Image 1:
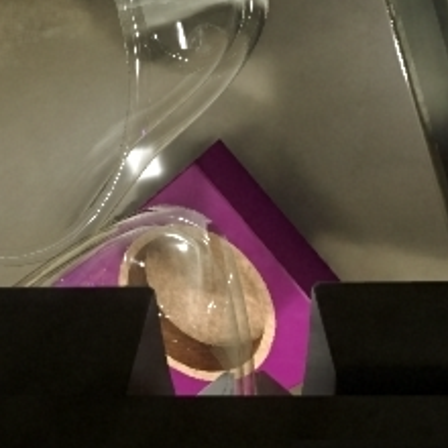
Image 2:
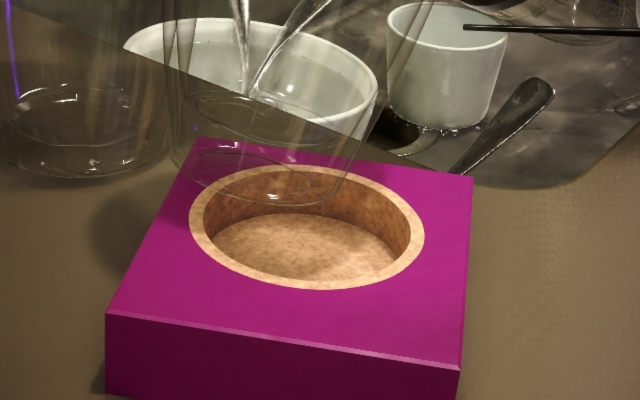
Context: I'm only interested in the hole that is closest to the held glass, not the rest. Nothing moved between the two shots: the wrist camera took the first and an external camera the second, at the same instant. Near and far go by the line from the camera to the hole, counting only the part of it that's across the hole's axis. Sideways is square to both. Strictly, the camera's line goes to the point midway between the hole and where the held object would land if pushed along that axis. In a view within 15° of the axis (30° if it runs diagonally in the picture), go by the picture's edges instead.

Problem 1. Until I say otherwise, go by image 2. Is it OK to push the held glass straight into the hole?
No. Tilt the held glass's rear end 8.4° to the left and 10.0° nearer to the camera, pivoting on its leading end. Shift the held glass 15.9 mm to the right and 11.9 mm nearer to the camera. Then slide it straight in.
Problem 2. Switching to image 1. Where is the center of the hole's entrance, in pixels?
[192, 304]
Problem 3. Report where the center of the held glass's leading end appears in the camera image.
[172, 262]
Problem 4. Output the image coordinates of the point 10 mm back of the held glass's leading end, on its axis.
[165, 277]
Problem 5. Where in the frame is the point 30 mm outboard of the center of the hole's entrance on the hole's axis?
[154, 358]
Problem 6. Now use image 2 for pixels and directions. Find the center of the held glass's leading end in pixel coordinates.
[251, 176]
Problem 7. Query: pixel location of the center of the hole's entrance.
[307, 222]
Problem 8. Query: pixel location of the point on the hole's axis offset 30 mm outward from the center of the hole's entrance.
[317, 121]
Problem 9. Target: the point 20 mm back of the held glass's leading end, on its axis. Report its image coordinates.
[268, 107]
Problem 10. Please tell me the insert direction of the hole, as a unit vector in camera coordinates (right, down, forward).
[-0.09, 0.86, 0.50]
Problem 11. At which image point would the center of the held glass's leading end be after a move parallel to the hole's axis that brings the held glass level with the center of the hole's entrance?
[250, 194]
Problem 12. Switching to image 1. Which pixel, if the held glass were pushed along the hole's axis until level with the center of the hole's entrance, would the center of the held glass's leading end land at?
[179, 254]
